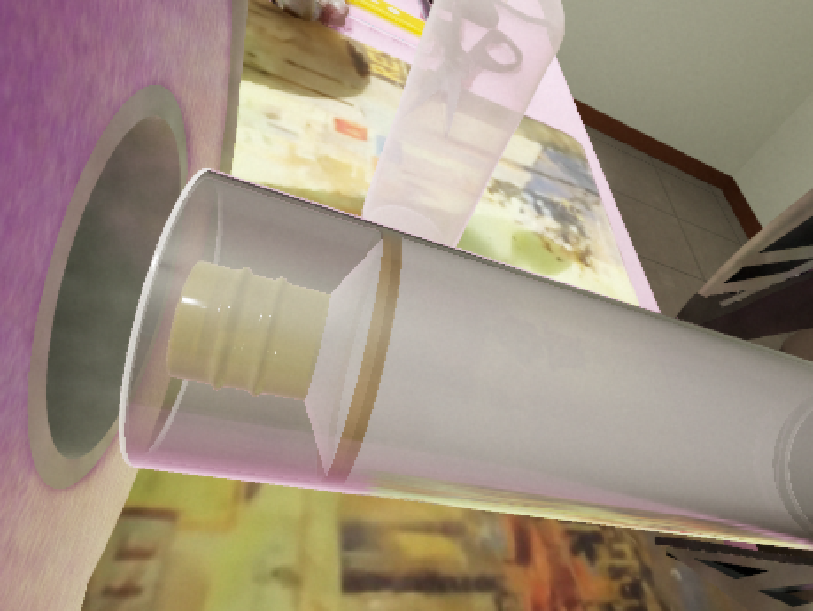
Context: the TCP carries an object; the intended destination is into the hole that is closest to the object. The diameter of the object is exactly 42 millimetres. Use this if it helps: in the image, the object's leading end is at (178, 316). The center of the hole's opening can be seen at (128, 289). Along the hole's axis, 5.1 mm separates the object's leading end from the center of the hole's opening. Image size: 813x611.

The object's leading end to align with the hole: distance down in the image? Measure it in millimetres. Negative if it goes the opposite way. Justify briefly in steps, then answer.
Leading end at (178, 316), hole at (128, 289)
Gap along the axis ≈ 5.1 mm
Pushed straight in, it lands at (135, 307)
Its miss has a component of 16.2 px down in the image
Scale that way ≈ 7.54 px/mm
Offset = 16.2 / 7.54 = 2.1 mm
Answer: -2.1
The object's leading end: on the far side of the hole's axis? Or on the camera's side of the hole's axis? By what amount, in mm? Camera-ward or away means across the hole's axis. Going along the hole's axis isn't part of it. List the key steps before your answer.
Leading end at (178, 316), hole at (128, 289)
Gap along the axis ≈ 5.1 mm
Pushed straight in, it lands at (135, 307)
Its miss has a component of 11.5 px away from the camera
Scale that way ≈ 2.02 px/mm
Offset = 11.5 / 2.02 = 5.7 mm
Answer: far side, 5.7 mm
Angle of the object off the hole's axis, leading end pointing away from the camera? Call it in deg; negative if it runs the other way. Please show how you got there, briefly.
Leading end at (178, 316)
50 mm back along its center line: (497, 387)
If it were straight, that would be at (495, 386)
The difference has a component of 2.8 px towards the camera
At about 2.22 px/mm, that's 2.8 / 2.22 = 1.3 mm
Its tail end leans asin(1.3 / 50) = 1° that way, so its leading end points away from the camera
Answer: +1
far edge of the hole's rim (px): (163, 298)
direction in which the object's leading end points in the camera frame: [-0.90, -0.22, -0.37]
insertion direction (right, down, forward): [-0.89, -0.22, -0.39]
